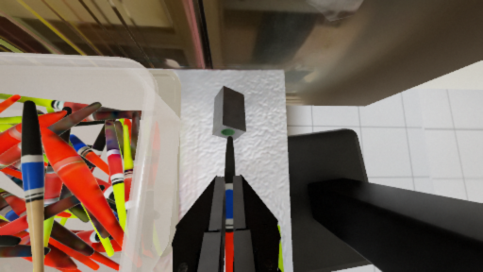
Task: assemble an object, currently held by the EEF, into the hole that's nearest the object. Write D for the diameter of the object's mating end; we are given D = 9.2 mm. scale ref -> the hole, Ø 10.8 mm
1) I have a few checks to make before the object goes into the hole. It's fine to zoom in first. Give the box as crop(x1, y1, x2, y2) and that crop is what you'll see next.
crop(160, 90, 260, 190)
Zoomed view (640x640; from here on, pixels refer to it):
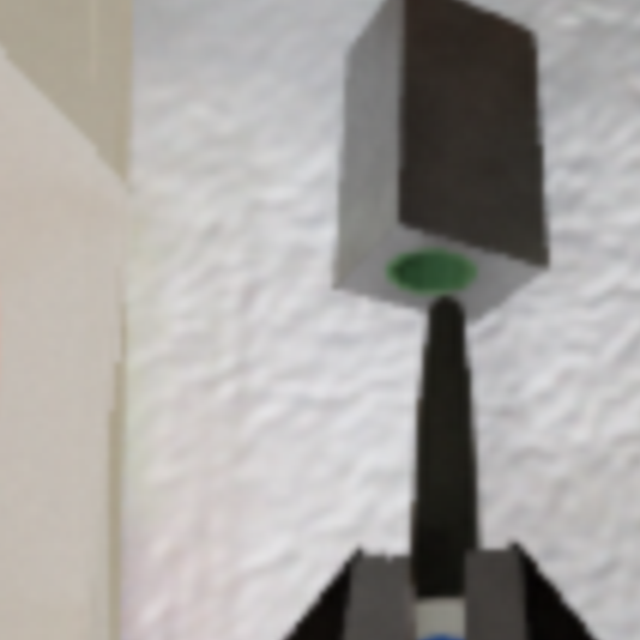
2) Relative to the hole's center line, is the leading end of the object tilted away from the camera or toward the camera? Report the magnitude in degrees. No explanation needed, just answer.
Toward, 0.4 degrees
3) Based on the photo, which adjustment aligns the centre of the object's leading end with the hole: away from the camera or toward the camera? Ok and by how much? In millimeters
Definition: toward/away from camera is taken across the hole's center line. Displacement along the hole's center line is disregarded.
Toward, 1 mm
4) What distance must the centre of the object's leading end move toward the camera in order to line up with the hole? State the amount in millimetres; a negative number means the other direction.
+1
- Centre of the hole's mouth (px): (431, 272)
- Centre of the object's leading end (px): (445, 301)
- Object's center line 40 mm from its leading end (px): (445, 587)
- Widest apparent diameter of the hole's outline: 74 px
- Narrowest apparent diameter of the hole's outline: 37 px
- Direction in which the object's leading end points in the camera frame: [-0.04, -0.88, 0.47]
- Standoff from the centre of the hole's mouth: 4 mm
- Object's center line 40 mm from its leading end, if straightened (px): (446, 586)
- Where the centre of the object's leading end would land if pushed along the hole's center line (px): (445, 275)
